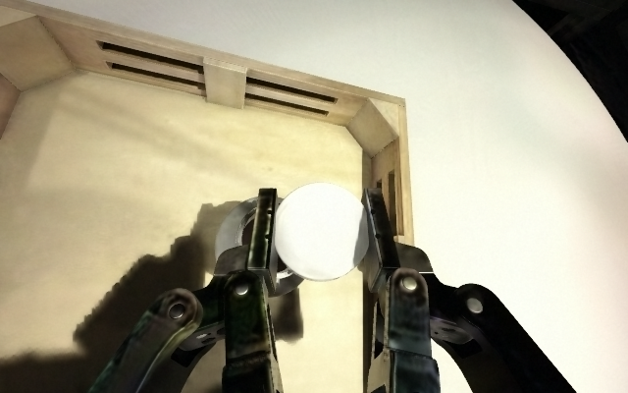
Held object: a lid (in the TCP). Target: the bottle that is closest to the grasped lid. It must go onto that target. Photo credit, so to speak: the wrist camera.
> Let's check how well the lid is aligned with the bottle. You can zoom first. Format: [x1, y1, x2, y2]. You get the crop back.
[180, 123, 450, 393]
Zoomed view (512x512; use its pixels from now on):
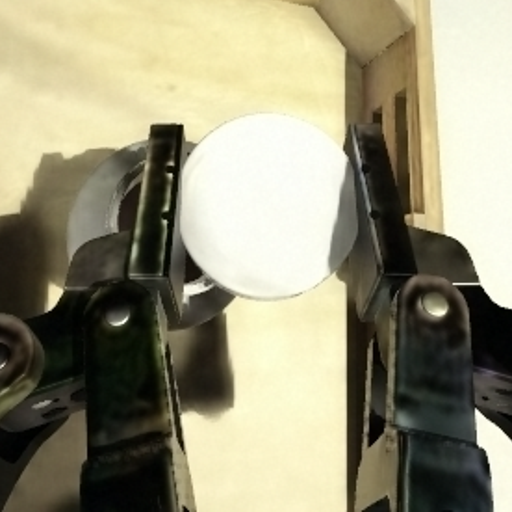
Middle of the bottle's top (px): (183, 219)
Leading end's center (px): (266, 209)
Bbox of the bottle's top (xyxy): [110, 150, 251, 293]
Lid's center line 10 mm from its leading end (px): (268, 200)
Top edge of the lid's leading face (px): (265, 127)
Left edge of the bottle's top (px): (110, 216)
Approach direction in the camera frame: [-0.29, 0.27, 0.92]
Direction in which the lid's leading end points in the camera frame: [-0.02, 0.32, 0.95]
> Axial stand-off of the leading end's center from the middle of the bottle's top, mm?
Hard to tell from nearly end-on: roughly 6 to 19 mm. A look from the side would settle it.
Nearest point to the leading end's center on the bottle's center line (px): (194, 211)
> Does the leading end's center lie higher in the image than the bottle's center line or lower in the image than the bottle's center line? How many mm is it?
Higher, 1 mm
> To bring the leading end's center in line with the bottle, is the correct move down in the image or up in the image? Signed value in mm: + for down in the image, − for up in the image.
+1
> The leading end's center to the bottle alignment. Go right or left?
Left
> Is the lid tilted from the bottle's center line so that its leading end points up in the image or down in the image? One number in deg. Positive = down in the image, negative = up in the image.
+2
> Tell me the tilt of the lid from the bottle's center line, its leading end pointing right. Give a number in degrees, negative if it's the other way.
+16
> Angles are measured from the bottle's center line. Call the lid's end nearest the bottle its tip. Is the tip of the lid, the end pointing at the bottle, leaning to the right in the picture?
Yes
